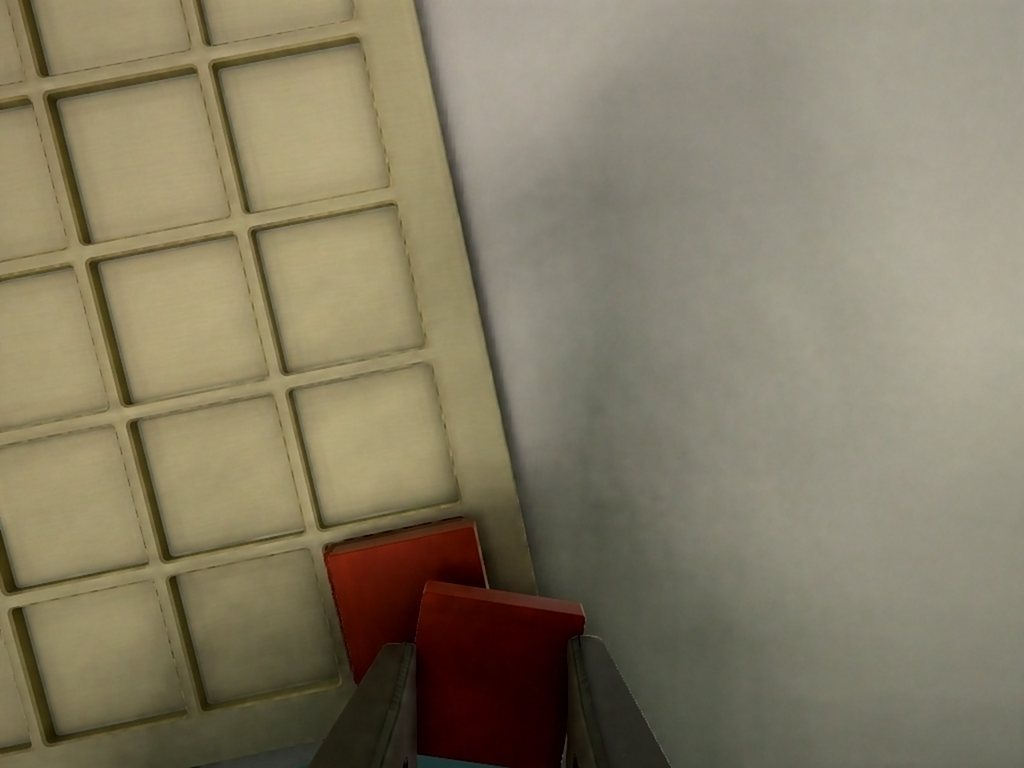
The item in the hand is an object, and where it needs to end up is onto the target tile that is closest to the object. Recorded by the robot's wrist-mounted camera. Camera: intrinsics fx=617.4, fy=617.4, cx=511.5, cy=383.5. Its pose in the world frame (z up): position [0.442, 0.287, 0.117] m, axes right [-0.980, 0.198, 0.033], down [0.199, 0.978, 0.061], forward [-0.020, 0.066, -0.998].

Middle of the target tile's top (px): (415, 612)
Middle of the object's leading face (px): (492, 666)
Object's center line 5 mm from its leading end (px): (491, 683)
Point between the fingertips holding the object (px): (492, 663)
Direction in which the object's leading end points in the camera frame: [-0.02, -0.04, 1.00]
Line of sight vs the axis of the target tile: 25°
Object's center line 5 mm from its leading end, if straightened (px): (492, 684)
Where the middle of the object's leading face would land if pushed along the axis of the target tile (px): (492, 647)
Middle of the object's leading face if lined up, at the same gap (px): (410, 630)
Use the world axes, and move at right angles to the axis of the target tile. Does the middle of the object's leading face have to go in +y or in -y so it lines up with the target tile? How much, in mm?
9 mm -y
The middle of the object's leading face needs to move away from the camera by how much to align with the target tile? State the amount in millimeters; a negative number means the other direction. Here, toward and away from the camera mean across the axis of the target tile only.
-4
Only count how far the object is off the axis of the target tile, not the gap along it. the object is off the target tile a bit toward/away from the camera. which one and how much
away, 4 mm
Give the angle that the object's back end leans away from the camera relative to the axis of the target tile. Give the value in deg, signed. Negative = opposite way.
-1
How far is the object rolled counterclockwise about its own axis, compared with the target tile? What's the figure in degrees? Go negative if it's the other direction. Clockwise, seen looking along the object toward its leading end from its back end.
-21
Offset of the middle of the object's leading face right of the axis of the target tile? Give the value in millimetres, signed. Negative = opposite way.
+14
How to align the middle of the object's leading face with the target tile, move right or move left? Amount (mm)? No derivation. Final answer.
14 mm left
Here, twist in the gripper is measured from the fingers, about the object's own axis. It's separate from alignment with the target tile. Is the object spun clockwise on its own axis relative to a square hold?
Yes
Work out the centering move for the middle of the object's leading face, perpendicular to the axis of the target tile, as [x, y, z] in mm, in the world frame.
[11.4, -8.7, 0.0]
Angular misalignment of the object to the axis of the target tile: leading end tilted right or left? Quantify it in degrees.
1° right
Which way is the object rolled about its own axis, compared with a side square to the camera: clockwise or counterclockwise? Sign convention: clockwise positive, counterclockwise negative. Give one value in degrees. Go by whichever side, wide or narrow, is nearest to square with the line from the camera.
+8
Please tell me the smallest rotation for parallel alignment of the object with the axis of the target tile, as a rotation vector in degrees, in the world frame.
[-1, 0, 0]
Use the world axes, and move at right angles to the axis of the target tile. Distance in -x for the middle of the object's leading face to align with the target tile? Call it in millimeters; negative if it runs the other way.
-11
